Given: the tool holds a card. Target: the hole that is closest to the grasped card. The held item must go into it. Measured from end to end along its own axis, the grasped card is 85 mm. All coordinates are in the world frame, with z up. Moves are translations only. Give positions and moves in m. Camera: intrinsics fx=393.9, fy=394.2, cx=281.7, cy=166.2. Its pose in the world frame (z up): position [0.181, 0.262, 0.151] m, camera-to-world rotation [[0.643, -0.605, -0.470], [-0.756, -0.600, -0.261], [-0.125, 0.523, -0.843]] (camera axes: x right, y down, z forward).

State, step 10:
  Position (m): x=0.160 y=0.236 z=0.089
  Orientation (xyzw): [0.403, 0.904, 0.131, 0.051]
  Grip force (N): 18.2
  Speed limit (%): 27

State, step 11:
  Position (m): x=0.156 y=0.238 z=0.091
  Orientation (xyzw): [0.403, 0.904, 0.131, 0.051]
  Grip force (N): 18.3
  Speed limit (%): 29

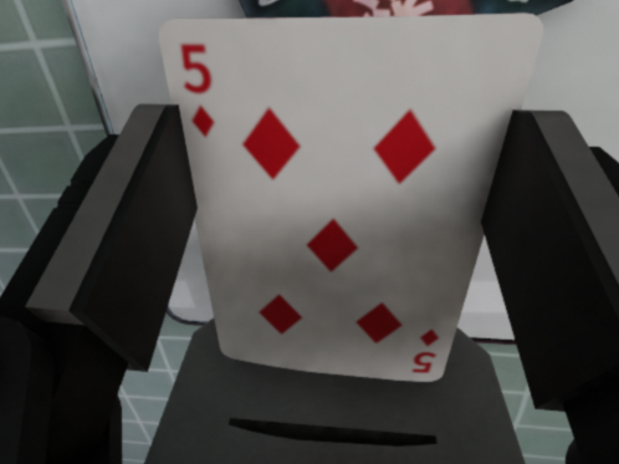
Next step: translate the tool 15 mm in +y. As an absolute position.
x=0.156 y=0.253 z=0.091
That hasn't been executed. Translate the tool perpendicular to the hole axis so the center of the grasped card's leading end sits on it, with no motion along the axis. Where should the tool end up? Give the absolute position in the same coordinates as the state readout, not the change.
x=0.156 y=0.238 z=0.094
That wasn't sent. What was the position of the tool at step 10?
x=0.160 y=0.236 z=0.089
